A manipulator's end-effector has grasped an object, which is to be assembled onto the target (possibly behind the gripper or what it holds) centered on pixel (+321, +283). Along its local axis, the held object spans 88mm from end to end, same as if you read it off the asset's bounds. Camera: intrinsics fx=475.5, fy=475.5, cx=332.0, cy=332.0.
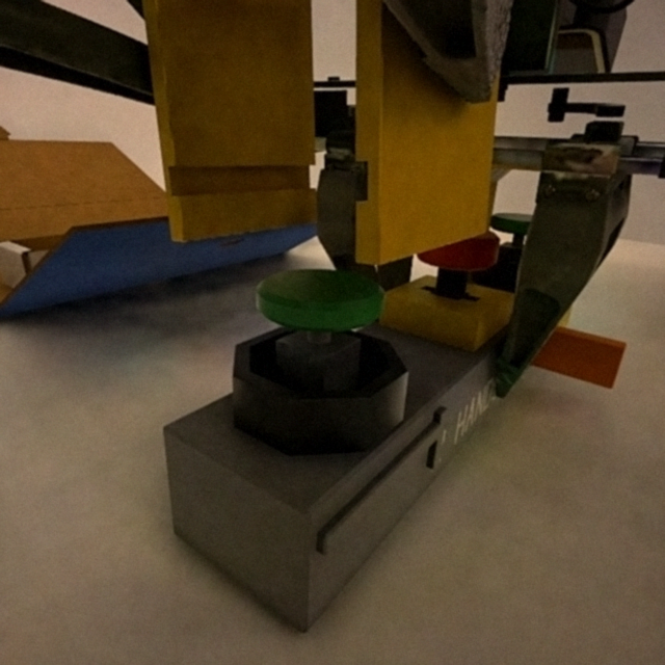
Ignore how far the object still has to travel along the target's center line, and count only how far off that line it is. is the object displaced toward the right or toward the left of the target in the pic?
toward the right

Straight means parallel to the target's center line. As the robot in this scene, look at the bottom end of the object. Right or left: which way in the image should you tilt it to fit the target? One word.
left

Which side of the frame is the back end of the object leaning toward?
Left

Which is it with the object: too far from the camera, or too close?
Too far from the camera, 2.6 mm.

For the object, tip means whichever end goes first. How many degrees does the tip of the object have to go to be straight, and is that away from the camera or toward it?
3°, away from the camera

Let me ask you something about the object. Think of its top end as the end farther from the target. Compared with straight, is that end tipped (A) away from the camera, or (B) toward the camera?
A
